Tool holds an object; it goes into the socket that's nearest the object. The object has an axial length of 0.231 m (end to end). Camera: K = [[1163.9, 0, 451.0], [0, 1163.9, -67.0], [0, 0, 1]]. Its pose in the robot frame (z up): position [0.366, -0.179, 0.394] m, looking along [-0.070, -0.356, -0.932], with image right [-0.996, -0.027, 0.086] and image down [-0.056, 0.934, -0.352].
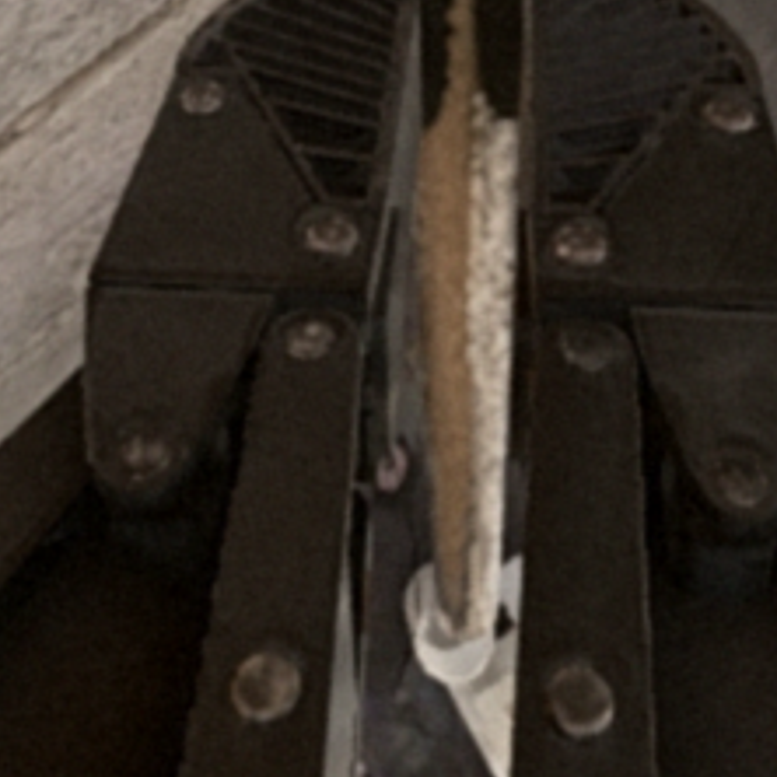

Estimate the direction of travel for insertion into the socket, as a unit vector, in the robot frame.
[0.00, 0.00, -1.00]

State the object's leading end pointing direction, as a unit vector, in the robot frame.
[-0.10, 0.44, -0.89]

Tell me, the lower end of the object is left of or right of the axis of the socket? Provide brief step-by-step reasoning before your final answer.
Leading end at (466, 606), socket at (454, 637)
Gap along the axis ≈ 9.2 mm
Pushed straight in, it lands at (462, 599)
Its miss has a component of 8.4 px right
Scale that way ≈ 3.86 px/mm
Offset = 8.4 / 3.86 = 2.2 mm
So: right

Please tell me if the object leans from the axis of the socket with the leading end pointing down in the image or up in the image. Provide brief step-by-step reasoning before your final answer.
Leading end at (466, 606)
50 mm back along its center line: (465, 530)
If it were straight, that would be at (489, 650)
The difference has a component of 116.3 px up in the image
At about 5.23 px/mm, that's 116.3 / 5.23 = 22.2 mm
Its tail end leans asin(22.2 / 50) = 26° that way, so its leading end points down in the image
So: down

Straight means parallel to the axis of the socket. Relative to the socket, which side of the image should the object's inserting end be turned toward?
Left

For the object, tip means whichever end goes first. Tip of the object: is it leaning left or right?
Right.

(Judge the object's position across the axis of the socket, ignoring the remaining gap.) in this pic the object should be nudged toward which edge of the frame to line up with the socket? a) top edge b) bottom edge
b

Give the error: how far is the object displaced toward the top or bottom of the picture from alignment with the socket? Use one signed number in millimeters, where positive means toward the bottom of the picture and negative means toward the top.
-8.5 mm

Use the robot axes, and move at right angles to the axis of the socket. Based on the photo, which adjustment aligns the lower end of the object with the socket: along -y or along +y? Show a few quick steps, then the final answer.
Move right ≈ -2.2 mm, along [-1.00, -0.03, 0.00]
Move down in the image ≈ 8.5 mm, along [-0.03, 1.00, 0.00]
y: -2.2 × -0.03 + 8.5 × 1.0 = 8.6 mm
So: +y
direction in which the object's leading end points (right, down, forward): [0.01, 0.73, 0.68]
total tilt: 27°
